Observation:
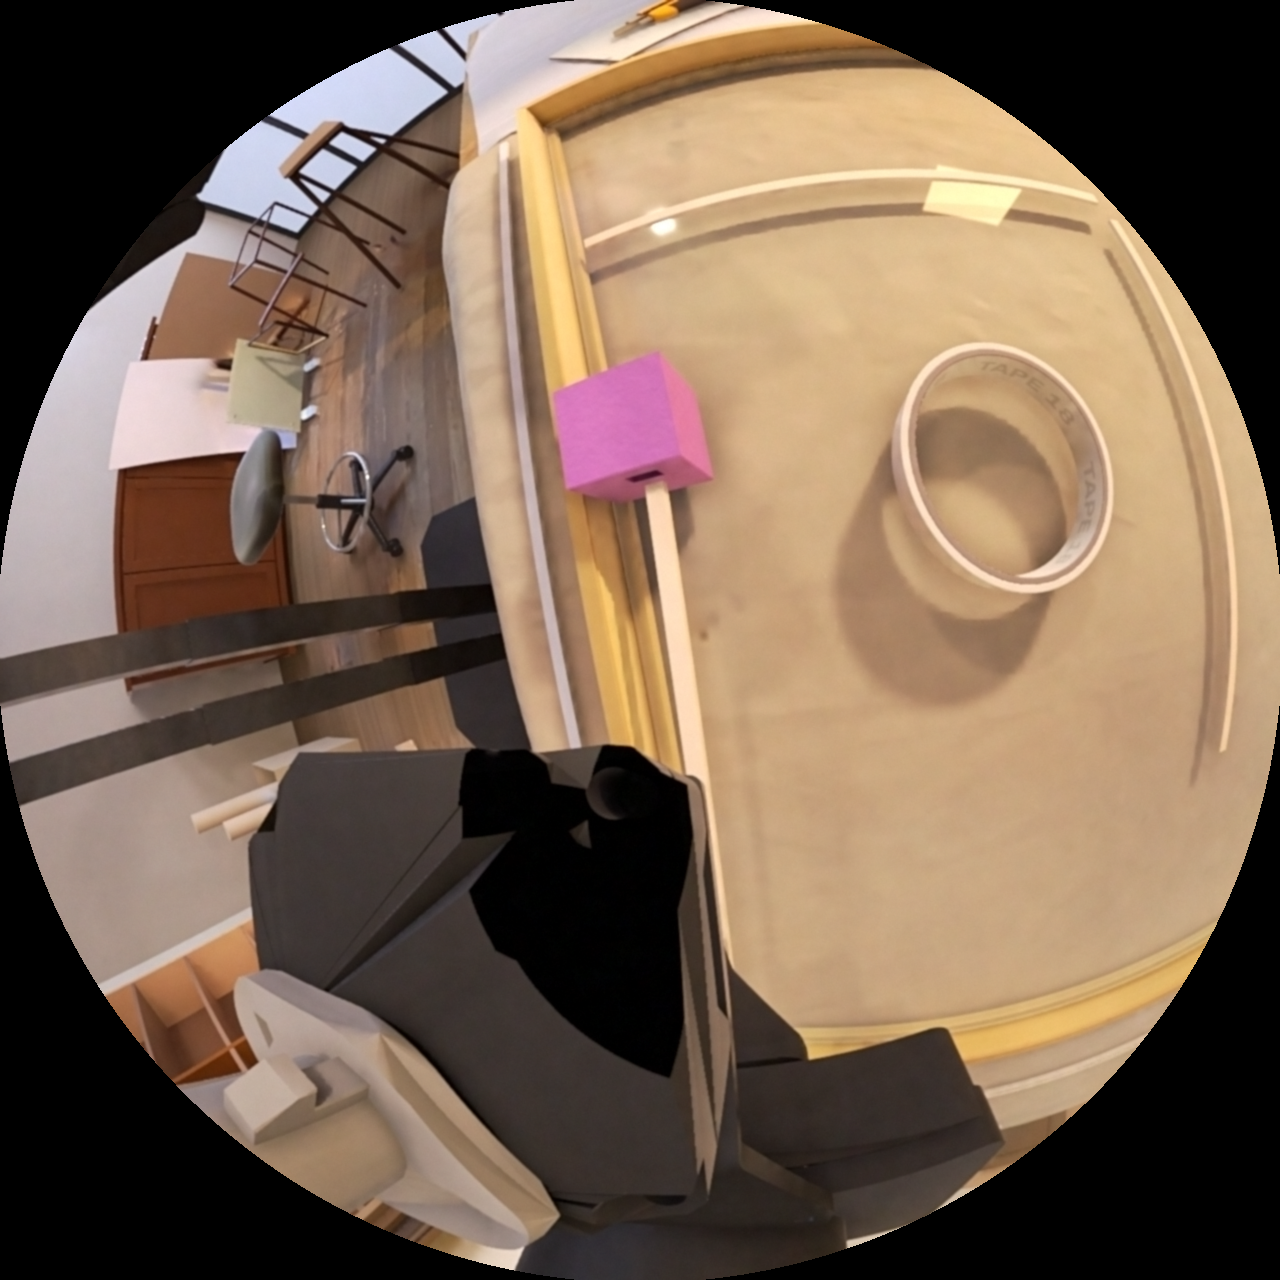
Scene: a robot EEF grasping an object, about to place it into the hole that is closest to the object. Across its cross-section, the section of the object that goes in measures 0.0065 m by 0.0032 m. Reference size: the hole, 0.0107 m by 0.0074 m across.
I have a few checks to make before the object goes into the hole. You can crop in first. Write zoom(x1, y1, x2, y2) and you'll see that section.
zoom(590, 440, 720, 570)
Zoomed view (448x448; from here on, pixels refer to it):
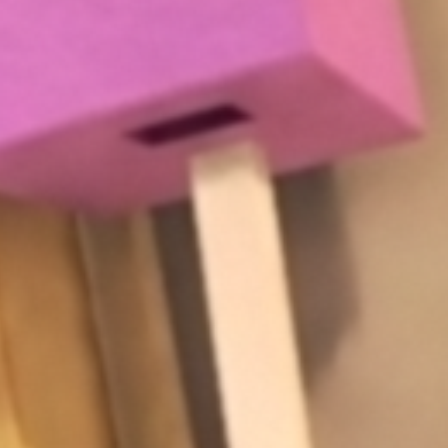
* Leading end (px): (226, 152)
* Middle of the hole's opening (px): (188, 126)
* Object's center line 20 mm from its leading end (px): (268, 376)
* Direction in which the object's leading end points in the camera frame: [-0.17, -0.99, 0.01]
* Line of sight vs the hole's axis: 74°
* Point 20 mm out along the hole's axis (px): (227, 343)
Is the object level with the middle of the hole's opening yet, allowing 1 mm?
No
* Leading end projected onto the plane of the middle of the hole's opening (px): (217, 106)
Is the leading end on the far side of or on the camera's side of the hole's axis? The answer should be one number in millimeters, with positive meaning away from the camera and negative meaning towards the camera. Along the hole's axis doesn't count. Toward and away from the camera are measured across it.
-5
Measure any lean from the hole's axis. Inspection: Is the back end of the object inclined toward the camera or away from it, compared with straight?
The back end is inclined 5° toward the camera.
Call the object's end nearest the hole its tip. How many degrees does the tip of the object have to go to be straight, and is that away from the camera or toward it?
5°, toward the camera
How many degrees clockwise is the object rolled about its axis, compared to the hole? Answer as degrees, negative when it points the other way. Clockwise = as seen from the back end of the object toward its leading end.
-1
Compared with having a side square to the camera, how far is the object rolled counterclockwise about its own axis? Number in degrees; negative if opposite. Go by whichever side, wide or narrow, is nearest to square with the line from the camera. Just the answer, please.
+20
